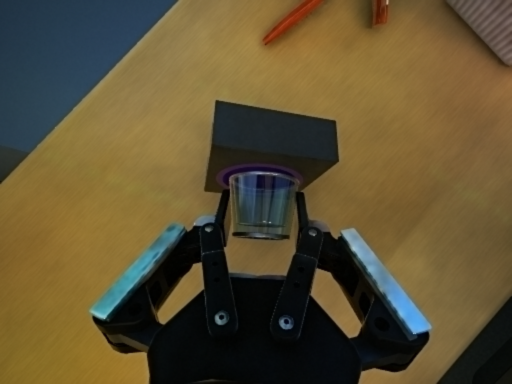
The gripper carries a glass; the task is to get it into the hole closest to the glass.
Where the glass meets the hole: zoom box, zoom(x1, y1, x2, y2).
zoom(200, 100, 370, 270)
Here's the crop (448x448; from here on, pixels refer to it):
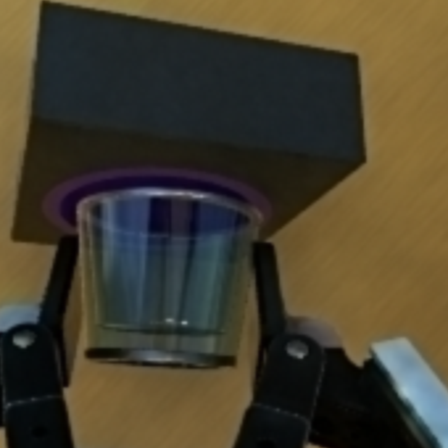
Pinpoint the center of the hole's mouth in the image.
(156, 215)
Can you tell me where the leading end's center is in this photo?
(168, 213)
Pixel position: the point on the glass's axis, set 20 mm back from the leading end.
(164, 286)
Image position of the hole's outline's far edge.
(156, 245)
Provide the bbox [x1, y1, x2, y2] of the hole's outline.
[59, 175, 254, 245]
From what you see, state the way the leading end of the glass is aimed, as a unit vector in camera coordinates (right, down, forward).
[0.06, -0.98, 0.20]
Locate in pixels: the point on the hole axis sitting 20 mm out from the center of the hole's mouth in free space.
(154, 283)
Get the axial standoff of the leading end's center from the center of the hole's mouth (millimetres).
3.0
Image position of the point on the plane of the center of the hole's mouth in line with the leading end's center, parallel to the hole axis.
(169, 202)
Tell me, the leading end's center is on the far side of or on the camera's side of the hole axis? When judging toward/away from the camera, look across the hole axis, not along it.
Camera's side
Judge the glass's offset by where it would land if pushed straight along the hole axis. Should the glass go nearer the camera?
No
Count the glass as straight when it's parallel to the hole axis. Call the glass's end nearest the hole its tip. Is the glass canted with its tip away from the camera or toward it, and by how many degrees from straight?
Tip toward the camera, 7°
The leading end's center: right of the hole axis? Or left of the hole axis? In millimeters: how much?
3.3 mm right
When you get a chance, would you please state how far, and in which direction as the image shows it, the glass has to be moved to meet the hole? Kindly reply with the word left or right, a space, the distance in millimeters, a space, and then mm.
left 3.3 mm
